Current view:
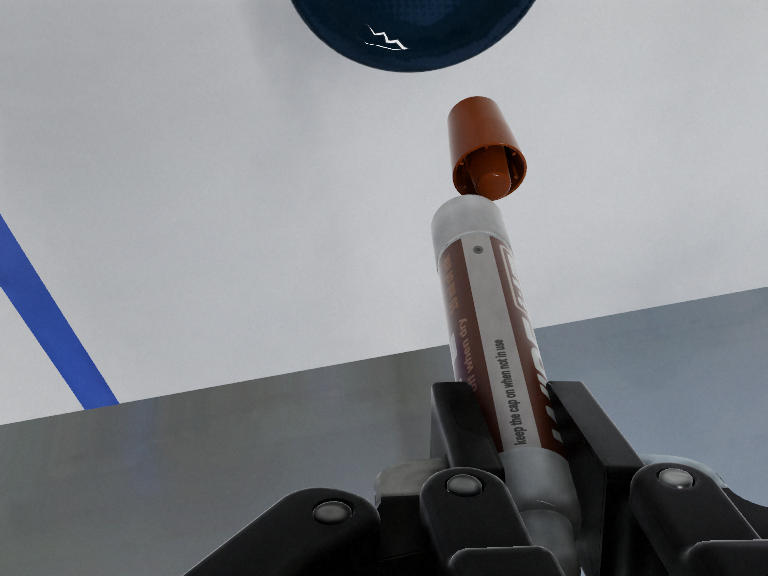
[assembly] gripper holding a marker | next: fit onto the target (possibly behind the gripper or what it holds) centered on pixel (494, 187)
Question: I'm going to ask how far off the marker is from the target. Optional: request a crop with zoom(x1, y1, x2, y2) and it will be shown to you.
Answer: zoom(300, 140, 540, 380)
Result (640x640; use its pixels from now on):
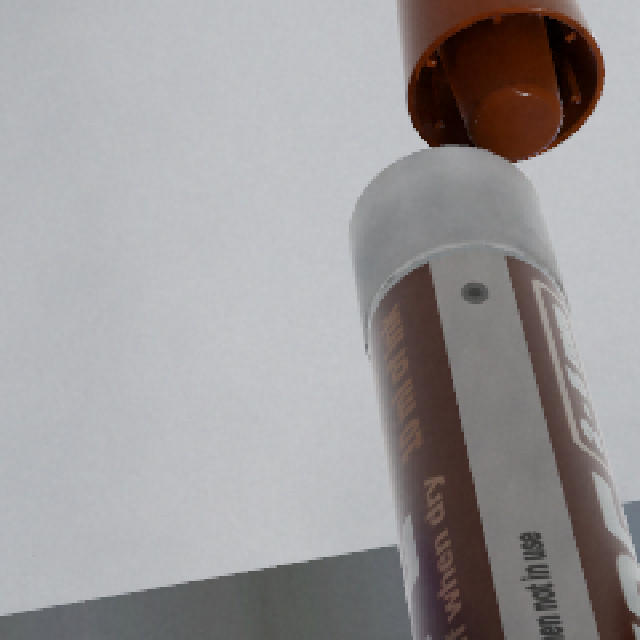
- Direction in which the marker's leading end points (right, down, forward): [-0.04, -0.60, 0.80]
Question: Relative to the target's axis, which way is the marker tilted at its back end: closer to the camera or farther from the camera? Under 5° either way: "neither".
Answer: Closer
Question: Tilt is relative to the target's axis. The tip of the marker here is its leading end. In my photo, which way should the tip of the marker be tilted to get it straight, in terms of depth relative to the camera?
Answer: Toward the camera
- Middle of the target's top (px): (517, 127)
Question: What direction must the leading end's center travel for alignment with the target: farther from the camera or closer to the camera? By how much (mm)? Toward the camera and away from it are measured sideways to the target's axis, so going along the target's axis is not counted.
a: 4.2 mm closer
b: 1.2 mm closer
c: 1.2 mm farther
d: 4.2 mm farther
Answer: a
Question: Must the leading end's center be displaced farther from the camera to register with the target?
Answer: No
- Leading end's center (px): (445, 227)
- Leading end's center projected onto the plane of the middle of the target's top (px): (435, 185)
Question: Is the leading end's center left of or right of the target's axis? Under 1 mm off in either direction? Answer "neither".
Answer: Left
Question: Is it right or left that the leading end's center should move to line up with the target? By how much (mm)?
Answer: 8.6 mm right
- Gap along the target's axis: 5.9 mm
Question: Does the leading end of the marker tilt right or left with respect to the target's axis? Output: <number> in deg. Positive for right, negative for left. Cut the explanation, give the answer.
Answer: 1
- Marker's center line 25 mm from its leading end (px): (480, 391)
